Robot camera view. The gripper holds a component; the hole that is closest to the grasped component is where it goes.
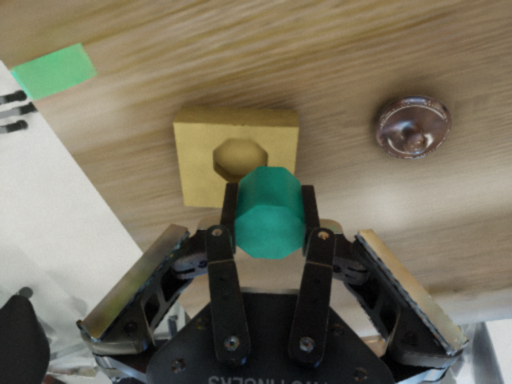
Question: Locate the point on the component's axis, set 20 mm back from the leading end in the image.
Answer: (269, 211)

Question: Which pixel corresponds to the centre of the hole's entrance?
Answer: (240, 162)

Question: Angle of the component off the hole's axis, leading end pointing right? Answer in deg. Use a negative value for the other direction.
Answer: 0

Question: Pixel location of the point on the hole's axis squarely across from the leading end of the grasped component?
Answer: (235, 190)

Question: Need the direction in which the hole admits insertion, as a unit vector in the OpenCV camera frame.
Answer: [0.05, -0.60, 0.80]

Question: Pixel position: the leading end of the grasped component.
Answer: (269, 191)

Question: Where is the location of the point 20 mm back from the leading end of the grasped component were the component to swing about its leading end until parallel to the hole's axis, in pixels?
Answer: (268, 212)

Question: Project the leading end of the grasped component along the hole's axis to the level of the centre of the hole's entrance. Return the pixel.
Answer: (270, 163)

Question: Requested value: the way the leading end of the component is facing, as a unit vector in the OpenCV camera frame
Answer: [0.04, -0.56, 0.83]

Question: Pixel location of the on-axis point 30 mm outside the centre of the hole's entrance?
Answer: (235, 186)
